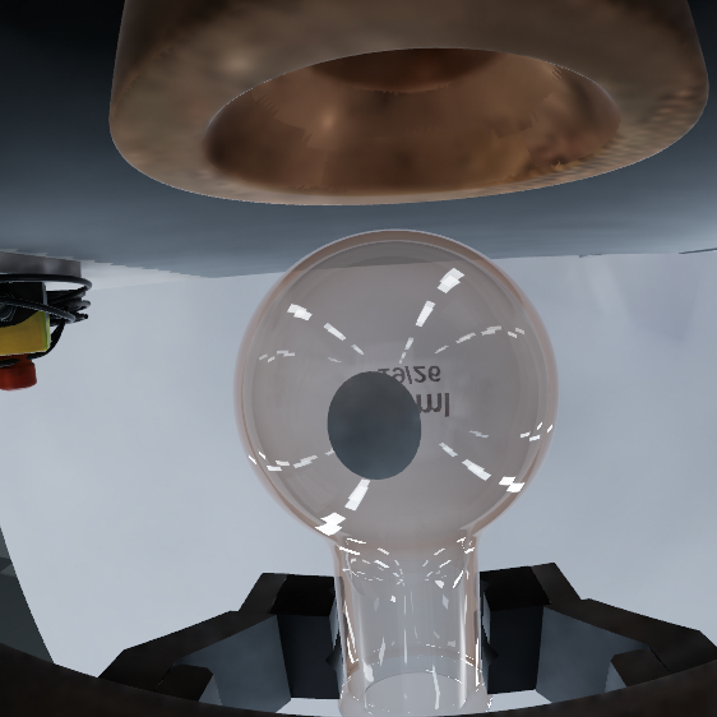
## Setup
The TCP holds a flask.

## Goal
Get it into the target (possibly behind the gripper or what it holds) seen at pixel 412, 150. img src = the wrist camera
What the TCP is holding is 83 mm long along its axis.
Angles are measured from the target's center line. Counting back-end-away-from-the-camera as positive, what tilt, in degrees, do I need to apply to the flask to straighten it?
10 degrees

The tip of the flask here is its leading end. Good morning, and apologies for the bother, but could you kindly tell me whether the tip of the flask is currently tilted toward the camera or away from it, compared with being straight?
Away

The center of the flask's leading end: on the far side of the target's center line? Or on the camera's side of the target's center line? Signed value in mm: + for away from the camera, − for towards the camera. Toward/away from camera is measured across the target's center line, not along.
+14

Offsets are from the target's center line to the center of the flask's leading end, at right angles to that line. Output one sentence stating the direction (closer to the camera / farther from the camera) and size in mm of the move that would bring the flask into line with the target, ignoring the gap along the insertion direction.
Move it 14 mm closer to the camera.

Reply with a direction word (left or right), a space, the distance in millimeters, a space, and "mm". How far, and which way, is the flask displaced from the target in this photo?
left 4 mm

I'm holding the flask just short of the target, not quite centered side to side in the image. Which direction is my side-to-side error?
Leftward.

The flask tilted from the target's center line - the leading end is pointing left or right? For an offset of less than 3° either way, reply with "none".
none

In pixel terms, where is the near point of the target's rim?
[417, 52]

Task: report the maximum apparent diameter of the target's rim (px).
420 px

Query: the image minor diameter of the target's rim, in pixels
138 px

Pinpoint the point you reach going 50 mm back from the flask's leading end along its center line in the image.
[404, 543]

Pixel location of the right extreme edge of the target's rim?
[604, 148]

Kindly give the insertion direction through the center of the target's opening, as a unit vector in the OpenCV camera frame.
[-0.07, -1.00, -0.05]

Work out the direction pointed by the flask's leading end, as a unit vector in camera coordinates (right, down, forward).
[-0.06, -0.99, 0.13]

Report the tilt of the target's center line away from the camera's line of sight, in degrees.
73°

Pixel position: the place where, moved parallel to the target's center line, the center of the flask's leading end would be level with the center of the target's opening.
[384, 177]

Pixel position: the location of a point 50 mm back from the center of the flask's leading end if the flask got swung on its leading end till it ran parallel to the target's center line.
[408, 523]
